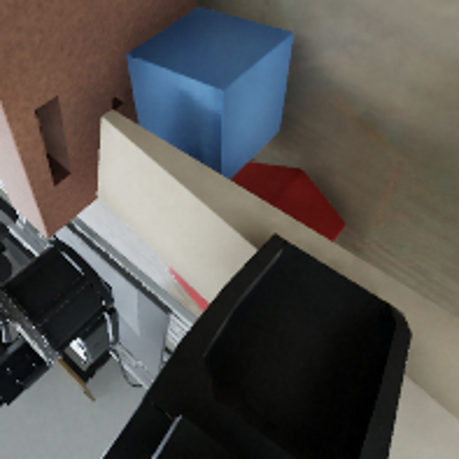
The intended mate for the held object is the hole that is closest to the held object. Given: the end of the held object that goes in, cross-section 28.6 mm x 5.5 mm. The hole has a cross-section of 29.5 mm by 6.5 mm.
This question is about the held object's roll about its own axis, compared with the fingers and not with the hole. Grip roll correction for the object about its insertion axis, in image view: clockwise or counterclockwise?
counterclockwise
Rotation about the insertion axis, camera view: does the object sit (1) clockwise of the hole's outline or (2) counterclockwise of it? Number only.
1
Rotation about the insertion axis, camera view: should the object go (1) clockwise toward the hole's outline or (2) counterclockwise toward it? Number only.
2
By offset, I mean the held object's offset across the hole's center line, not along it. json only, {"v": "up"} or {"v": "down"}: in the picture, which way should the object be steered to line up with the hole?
{"v": "down"}
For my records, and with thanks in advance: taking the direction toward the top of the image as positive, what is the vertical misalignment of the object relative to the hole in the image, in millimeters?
+5.3 mm
